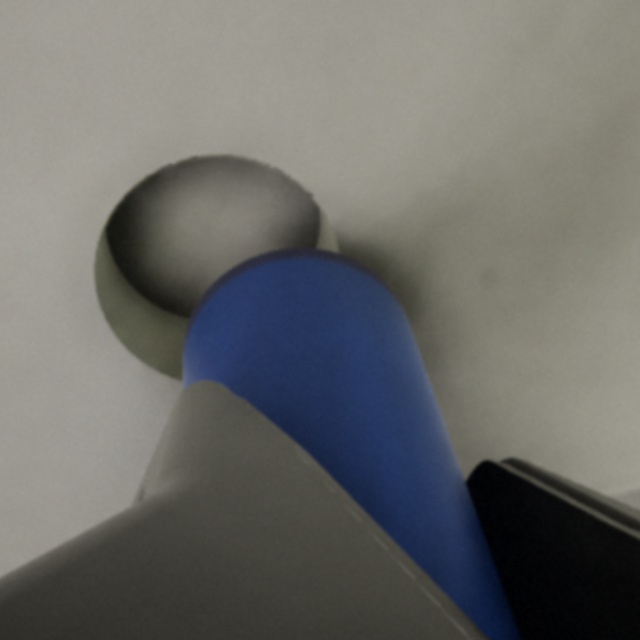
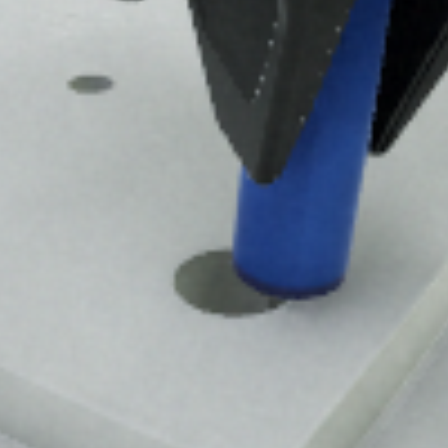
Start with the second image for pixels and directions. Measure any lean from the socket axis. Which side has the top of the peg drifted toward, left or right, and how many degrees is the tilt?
Right, 3°

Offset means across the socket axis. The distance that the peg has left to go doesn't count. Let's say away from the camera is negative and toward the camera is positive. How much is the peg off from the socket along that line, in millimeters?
-1.0 mm

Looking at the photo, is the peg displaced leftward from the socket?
No

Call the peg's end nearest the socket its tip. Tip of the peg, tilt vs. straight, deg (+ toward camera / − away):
-3°

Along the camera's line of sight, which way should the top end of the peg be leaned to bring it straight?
Away from the camera

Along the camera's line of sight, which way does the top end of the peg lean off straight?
Toward the camera
